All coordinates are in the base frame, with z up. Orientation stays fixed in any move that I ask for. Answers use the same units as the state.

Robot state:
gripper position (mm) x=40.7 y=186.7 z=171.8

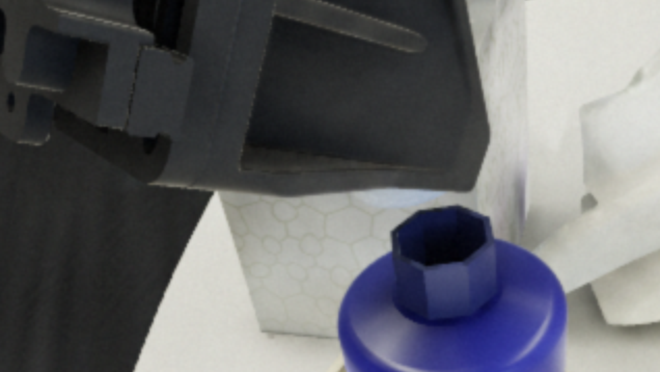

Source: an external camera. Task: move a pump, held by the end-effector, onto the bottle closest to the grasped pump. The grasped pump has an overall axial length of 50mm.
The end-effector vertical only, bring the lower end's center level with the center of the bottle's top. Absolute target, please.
x=40.7 y=186.7 z=162.5
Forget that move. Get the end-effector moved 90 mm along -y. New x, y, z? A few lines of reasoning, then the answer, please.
Now at x=40.7 y=186.7 z=171.8
Move by x=0.0 y=-90.0 z=0.0
x: 40.7 + 0.0 = 40.7
y: 186.7 - 90.0 = 96.7
z: 171.8 + 0.0 = 171.8
So: x=40.7 y=96.7 z=171.8
